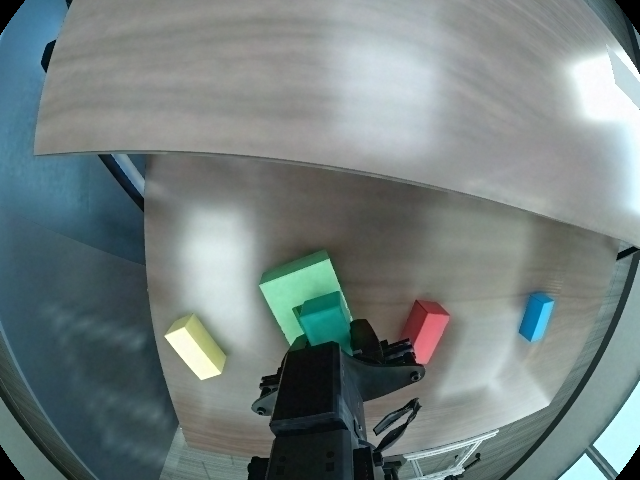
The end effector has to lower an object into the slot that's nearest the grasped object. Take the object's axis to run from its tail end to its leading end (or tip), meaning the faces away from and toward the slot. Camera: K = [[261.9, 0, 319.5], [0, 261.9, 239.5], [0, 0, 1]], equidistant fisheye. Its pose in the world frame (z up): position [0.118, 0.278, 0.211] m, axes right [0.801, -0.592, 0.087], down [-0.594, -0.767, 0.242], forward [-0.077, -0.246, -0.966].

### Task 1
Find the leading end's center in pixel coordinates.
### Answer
(334, 328)
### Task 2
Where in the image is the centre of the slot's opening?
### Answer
(321, 330)
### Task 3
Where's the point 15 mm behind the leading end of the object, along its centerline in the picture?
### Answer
(334, 338)
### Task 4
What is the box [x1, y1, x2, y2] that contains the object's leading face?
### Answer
[303, 289, 362, 362]
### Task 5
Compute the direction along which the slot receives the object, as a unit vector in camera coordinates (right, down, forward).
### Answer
[-0.09, -0.24, 0.97]
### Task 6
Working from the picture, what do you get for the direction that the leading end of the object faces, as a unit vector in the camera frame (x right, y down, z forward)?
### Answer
[0.06, -0.17, 0.98]
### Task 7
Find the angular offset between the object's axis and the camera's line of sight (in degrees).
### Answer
29°
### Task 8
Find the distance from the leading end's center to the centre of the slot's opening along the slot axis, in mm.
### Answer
16.6 mm
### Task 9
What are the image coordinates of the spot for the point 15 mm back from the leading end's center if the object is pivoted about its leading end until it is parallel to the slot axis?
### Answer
(337, 339)
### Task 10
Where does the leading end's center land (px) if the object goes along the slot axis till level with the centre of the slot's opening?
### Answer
(331, 318)
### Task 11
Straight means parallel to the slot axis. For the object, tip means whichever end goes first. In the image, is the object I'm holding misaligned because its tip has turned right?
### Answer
Yes
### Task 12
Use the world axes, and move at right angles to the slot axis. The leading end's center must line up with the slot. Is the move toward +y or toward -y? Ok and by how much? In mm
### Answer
-y, 5.1 mm
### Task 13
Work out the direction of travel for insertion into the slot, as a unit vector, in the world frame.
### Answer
[0.00, 0.00, -1.00]
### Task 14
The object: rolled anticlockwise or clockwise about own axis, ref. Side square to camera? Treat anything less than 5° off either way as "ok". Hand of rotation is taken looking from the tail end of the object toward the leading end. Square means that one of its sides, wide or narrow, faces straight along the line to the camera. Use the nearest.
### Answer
anticlockwise
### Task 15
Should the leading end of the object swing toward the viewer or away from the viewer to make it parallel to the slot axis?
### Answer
toward
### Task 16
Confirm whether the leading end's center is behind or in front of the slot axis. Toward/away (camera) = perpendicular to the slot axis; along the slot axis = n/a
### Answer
in front
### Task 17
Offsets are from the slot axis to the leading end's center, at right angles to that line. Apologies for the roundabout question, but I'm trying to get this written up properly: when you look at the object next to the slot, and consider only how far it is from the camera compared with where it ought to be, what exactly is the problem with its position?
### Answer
It's too close to the camera
